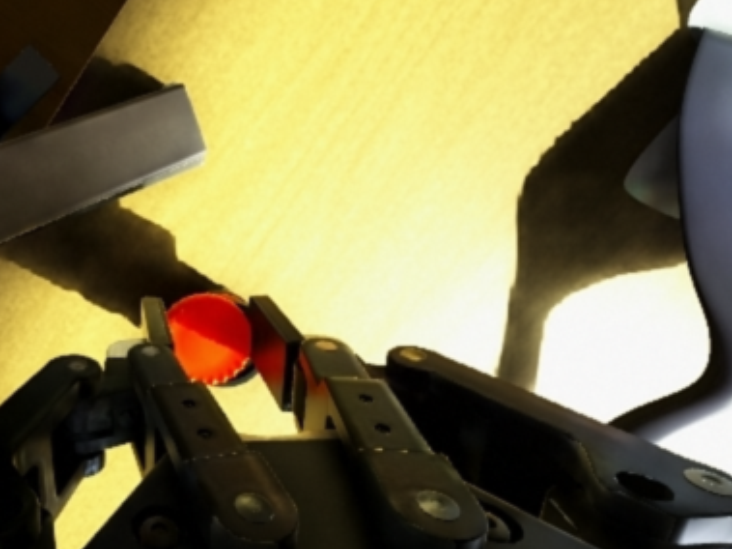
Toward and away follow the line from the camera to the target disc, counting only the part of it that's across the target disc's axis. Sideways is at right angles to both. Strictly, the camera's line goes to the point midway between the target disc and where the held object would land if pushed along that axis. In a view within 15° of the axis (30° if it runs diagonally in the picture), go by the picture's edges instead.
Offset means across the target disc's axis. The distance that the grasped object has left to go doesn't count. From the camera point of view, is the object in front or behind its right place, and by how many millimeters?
In front, 8 mm
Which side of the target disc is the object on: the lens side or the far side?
the lens side
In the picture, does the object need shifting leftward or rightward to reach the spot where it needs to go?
It needs shifting rightward.
